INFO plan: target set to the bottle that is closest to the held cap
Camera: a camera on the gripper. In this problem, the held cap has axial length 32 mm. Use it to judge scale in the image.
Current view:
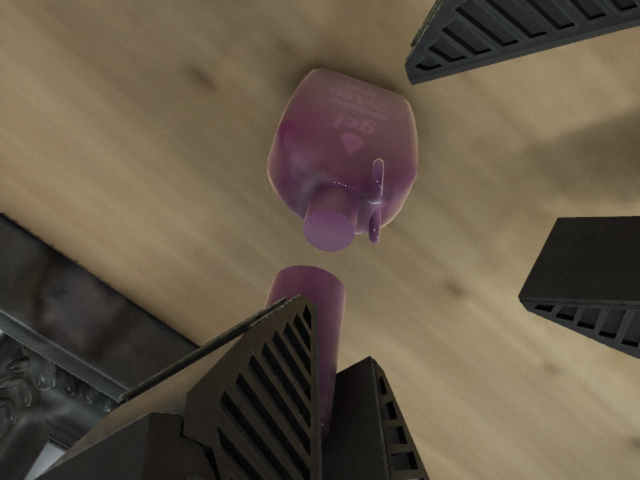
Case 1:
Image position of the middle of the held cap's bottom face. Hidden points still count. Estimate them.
(309, 288)
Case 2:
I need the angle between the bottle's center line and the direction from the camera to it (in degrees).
37°
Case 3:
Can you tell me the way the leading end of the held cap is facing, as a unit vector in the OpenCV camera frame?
[0.16, -0.71, 0.68]
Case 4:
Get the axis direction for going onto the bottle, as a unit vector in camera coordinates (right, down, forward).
[0.13, -0.60, 0.79]
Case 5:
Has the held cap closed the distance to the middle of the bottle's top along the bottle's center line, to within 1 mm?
No
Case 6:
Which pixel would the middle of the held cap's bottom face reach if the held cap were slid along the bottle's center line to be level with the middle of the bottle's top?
(319, 240)
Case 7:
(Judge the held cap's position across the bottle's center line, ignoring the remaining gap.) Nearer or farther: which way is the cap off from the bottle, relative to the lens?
Farther
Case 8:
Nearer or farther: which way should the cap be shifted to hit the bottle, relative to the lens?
Nearer
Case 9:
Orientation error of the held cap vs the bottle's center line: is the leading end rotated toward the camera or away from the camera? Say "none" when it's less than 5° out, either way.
Toward
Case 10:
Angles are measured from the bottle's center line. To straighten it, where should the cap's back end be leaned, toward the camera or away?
It should be leaned toward the camera.
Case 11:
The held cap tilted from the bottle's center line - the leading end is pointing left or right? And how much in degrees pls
Right, 1°
